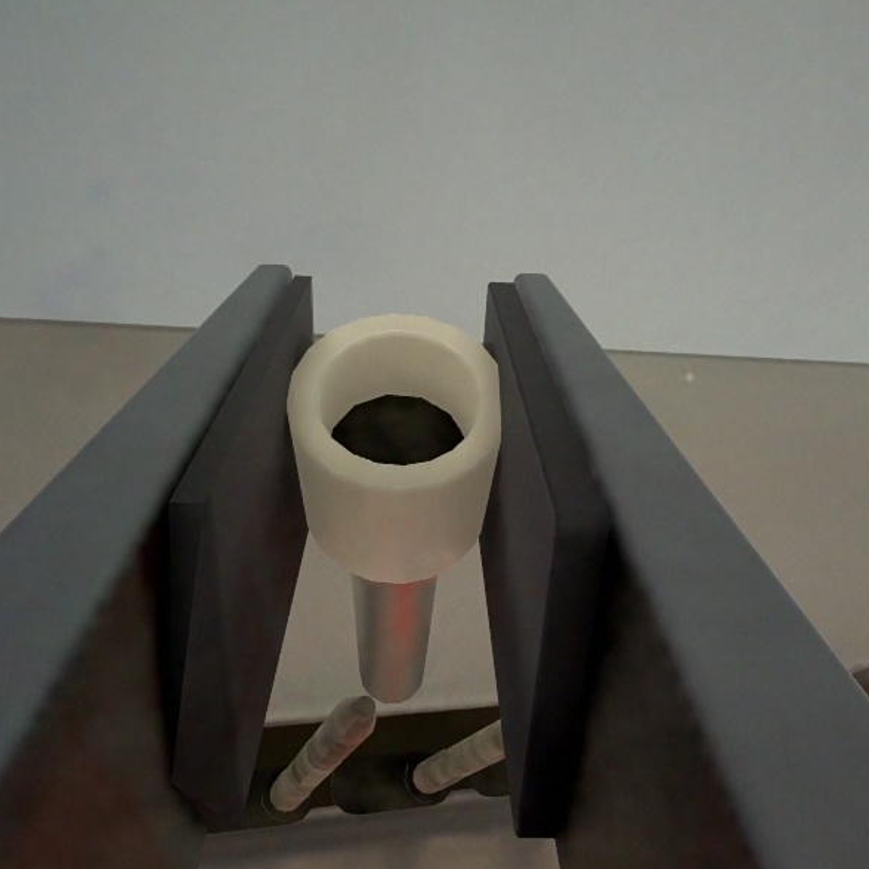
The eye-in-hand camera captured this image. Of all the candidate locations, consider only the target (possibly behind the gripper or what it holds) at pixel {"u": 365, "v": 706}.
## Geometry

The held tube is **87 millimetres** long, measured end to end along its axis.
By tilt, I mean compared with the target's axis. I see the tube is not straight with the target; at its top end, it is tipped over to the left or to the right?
It is tipped to the left.
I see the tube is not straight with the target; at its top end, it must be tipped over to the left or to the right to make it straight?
It must be tipped to the right.
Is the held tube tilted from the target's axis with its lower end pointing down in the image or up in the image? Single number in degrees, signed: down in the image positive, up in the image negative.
3
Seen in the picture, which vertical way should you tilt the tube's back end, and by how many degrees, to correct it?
Down, 3°
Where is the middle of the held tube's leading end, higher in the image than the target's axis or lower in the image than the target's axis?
Higher
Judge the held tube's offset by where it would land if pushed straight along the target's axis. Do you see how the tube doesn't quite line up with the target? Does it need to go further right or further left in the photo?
It needs to go further left.
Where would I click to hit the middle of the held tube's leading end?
(392, 671)
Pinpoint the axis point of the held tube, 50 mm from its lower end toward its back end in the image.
(394, 557)
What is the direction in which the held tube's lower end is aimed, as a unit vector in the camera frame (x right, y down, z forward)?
[-0.05, 0.55, 0.83]
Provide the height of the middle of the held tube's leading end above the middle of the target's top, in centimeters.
0.49 cm
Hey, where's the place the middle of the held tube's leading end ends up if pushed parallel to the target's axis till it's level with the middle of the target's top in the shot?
(386, 677)
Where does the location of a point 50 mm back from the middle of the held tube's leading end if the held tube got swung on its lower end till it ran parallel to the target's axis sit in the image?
(472, 580)
